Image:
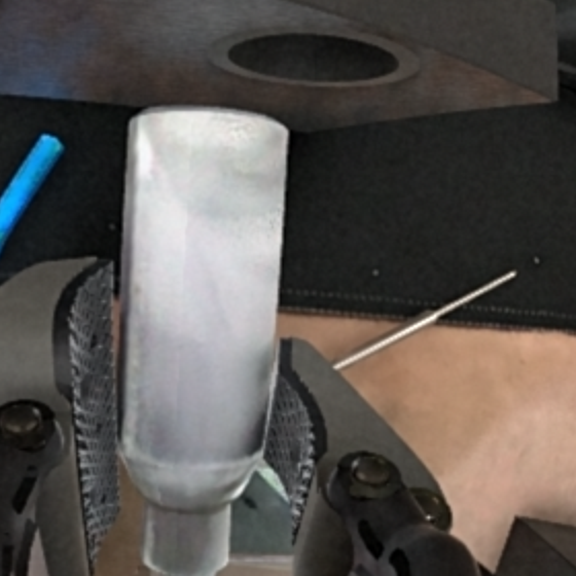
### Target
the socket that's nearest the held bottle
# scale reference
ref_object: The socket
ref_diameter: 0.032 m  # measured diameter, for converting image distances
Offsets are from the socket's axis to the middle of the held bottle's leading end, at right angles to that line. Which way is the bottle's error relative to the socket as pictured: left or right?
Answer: Left

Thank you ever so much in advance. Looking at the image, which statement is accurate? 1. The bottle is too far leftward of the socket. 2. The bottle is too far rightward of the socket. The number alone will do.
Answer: 1

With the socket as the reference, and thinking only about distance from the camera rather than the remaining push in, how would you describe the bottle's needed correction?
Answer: Closer to the camera

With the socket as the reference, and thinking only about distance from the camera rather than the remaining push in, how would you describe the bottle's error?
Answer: Further from the camera than the target

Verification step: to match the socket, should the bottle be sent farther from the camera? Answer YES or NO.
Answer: NO
